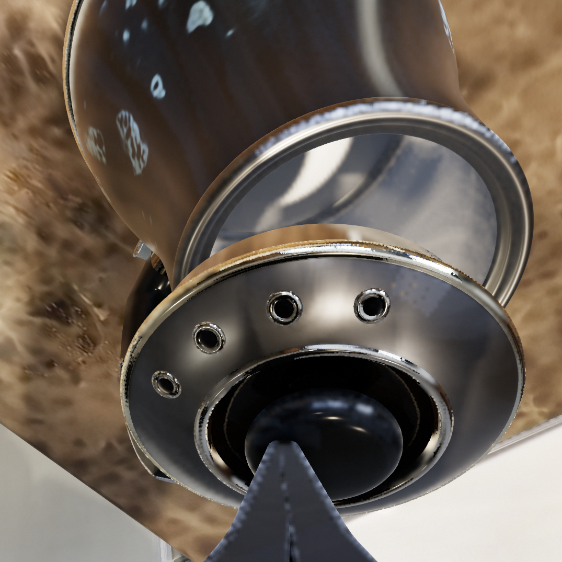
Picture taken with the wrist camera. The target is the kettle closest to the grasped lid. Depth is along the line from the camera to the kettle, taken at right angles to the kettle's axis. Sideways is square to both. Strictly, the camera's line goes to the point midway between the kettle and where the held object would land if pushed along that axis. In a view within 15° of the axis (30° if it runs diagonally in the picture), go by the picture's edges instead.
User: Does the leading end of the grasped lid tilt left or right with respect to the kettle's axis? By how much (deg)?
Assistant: right, 10 degrees

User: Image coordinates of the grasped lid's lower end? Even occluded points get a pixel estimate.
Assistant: [313, 358]

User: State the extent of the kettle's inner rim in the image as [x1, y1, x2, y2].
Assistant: [189, 122, 521, 403]

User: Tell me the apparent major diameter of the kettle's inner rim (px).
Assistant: 350 px

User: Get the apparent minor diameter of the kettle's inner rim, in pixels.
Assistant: 261 px

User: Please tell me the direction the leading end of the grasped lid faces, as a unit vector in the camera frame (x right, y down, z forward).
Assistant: [0.01, -0.65, 0.76]

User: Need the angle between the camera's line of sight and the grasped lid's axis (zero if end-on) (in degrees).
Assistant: 45 degrees

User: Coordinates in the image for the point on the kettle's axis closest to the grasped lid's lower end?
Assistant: [388, 345]

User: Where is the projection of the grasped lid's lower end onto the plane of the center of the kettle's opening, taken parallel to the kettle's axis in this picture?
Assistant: [291, 298]

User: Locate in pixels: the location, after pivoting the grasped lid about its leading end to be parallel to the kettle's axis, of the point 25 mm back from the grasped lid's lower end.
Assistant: [346, 449]
